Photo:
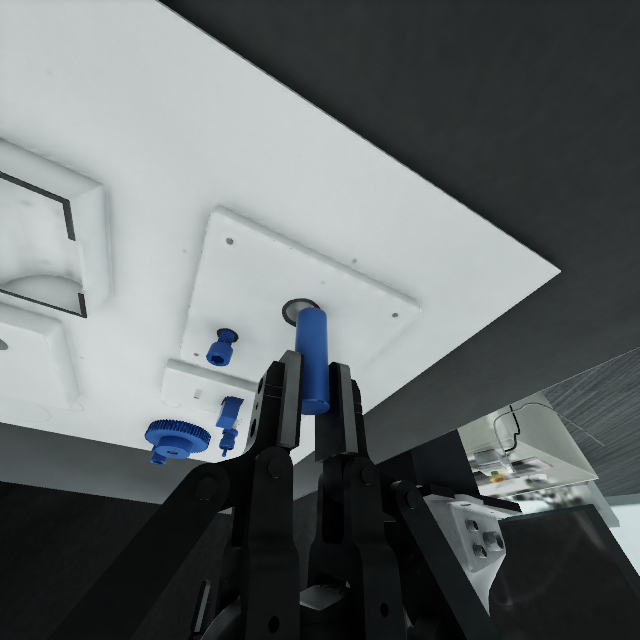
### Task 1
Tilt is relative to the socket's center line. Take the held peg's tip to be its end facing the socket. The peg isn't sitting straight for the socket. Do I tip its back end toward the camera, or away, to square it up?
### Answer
Toward
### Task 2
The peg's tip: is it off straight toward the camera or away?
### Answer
Toward, by 5°.
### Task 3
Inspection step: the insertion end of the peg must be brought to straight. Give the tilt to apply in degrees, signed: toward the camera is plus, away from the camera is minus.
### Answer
-5°
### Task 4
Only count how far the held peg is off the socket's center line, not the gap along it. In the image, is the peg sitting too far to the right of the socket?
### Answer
Yes
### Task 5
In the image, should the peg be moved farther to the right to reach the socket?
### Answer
No
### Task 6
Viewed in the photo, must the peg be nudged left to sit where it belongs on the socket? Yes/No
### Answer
Yes
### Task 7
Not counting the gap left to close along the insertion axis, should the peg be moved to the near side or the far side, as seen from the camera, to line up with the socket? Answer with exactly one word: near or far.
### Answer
far
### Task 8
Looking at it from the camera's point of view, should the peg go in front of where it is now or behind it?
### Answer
behind
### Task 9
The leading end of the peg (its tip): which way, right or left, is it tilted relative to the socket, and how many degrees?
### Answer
Left, 3°
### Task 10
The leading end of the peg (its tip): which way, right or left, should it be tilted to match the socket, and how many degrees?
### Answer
Right, 3°
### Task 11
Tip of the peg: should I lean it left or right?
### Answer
Right.
